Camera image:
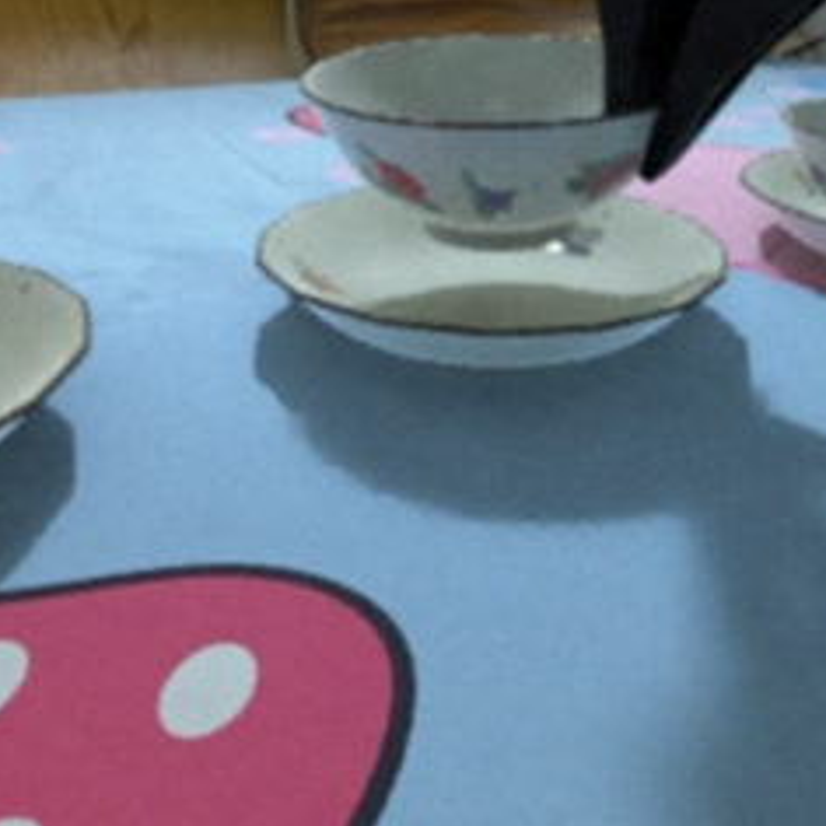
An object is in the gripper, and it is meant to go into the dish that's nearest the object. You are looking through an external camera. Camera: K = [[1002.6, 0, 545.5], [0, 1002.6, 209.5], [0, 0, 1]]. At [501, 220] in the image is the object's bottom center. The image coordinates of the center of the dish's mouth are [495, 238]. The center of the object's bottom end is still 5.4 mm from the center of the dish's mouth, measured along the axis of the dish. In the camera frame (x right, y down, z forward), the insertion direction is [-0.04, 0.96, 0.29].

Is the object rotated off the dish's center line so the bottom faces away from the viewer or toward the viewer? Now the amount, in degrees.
away, 4 degrees
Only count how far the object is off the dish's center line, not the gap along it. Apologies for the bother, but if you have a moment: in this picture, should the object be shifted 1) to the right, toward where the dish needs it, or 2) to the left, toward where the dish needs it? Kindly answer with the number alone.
2
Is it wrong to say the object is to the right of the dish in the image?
No
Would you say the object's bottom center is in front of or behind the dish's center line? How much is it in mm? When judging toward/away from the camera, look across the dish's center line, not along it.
Hard to tell from this view: probably between 10.0 mm in front and 2.0 mm behind. I'd look again from closer, or from another side.
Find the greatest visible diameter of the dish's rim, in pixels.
454 px
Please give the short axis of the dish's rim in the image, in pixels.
145 px
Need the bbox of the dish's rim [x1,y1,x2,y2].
[265, 180, 720, 326]
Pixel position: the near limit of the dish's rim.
[491, 327]
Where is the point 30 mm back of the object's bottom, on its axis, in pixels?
[499, 101]
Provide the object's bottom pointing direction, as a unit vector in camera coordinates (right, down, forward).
[0.00, 0.94, 0.35]
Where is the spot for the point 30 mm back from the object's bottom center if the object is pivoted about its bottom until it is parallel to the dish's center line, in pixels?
[505, 99]
